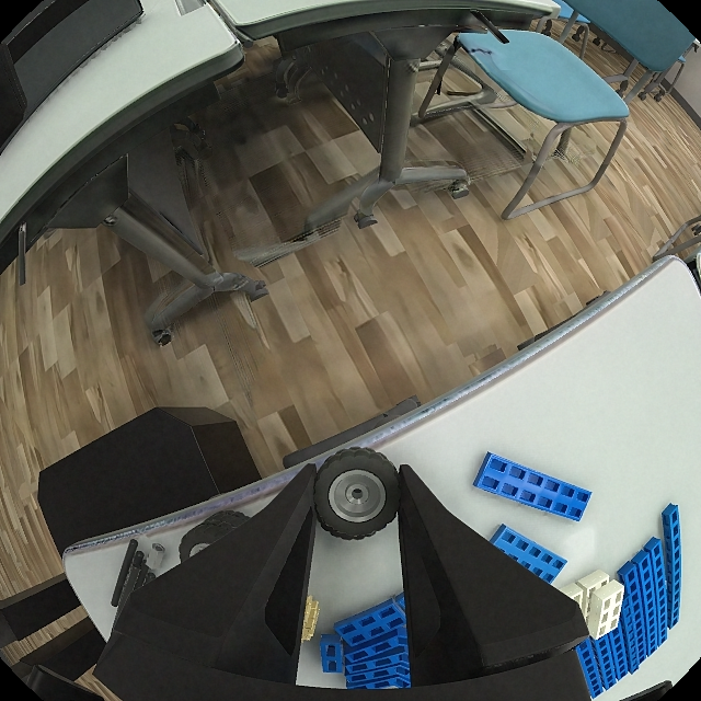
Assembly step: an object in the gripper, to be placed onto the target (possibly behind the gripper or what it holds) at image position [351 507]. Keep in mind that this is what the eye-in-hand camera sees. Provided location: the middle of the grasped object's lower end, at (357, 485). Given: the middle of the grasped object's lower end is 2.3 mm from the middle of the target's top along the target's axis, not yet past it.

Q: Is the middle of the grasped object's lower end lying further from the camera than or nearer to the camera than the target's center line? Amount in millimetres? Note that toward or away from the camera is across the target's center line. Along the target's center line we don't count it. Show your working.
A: Leading end at (357, 485), target at (351, 507)
Gap along the axis ≈ 2.3 mm
Pushed straight on, it lands at (358, 483)
Its miss has a component of 24.2 px nearer to the camera
Scale that way ≈ 2.5 px/mm
Offset = 24.2 / 2.5 = 9.7 mm
So: nearer, 9.7 mm

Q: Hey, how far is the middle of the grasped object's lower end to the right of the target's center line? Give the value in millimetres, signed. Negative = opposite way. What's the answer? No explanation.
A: 1.3

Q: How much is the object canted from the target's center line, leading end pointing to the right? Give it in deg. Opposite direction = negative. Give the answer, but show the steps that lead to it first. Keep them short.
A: Leading end at (357, 485)
10 mm back along its center line: (357, 493)
If it were straight, that would be at (357, 492)
The difference has a component of 0.3 px to the right
At about 3.01 px/mm, that's 0.3 / 3.01 = 0.1 mm
Its rear end leans asin(0.1 / 10) = 1° that way, so its leading end points to the left
So: -1
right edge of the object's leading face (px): (398, 489)
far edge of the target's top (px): (347, 541)
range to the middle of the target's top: 12.5 cm
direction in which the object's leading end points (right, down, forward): [0.04, 0.14, 0.99]
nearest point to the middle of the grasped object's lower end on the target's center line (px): (351, 509)
